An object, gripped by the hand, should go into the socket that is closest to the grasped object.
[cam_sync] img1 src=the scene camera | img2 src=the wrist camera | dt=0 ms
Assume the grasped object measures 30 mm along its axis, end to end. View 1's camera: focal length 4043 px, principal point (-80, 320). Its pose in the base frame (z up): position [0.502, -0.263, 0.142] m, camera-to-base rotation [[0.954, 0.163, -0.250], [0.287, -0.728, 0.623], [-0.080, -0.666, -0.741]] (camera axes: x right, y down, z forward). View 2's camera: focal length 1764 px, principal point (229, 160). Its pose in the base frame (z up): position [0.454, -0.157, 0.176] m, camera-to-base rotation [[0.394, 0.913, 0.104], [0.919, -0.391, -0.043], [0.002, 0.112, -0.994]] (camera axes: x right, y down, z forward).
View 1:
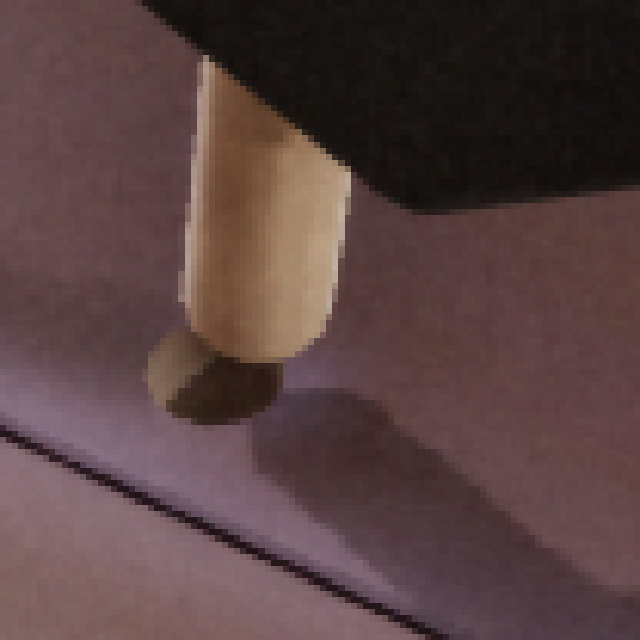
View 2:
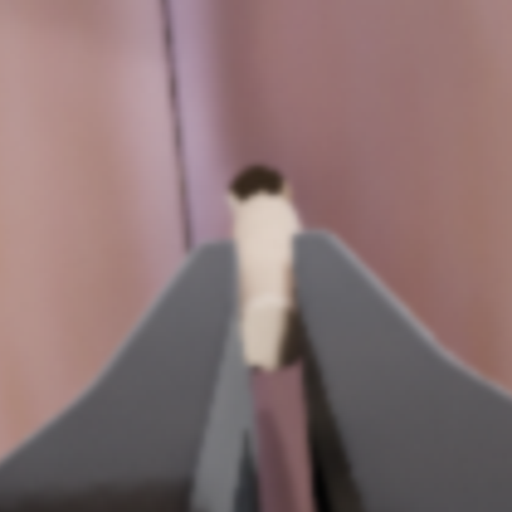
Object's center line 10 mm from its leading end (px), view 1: (274, 144)
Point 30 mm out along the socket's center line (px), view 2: (267, 252)
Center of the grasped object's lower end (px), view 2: (265, 223)
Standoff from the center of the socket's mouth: 0.0042 m
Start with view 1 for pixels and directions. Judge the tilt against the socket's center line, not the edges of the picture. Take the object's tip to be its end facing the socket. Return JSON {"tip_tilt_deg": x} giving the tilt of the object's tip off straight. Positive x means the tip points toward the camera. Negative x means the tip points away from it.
{"tip_tilt_deg": -4}
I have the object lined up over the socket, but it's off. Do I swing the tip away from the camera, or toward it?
Toward the camera.
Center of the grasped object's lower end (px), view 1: (255, 313)
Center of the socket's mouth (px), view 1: (215, 372)
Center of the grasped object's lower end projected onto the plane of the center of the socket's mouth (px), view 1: (257, 384)
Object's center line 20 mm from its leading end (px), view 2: (268, 292)
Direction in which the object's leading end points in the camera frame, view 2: [0.01, -0.23, 0.97]
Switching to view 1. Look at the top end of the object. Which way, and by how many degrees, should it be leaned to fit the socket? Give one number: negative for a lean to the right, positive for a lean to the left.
+5°
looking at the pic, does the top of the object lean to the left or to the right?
right
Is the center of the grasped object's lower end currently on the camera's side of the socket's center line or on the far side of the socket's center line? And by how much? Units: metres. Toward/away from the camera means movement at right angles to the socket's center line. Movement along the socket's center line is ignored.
0.0007 m to the camera's side
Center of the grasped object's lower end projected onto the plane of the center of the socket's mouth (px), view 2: (264, 216)
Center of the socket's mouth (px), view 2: (259, 196)
